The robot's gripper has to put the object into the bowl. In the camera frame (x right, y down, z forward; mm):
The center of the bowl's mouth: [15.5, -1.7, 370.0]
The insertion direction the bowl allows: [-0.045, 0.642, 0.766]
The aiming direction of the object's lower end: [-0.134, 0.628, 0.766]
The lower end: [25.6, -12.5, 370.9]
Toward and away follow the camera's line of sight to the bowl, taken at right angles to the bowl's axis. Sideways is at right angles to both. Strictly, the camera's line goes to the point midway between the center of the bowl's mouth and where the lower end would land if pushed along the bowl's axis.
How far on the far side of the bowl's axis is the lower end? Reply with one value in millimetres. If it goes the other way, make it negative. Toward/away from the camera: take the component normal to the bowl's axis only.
10.1
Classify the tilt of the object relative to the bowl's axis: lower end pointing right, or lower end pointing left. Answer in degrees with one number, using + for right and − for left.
-5.2
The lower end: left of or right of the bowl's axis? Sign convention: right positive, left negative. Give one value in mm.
8.6
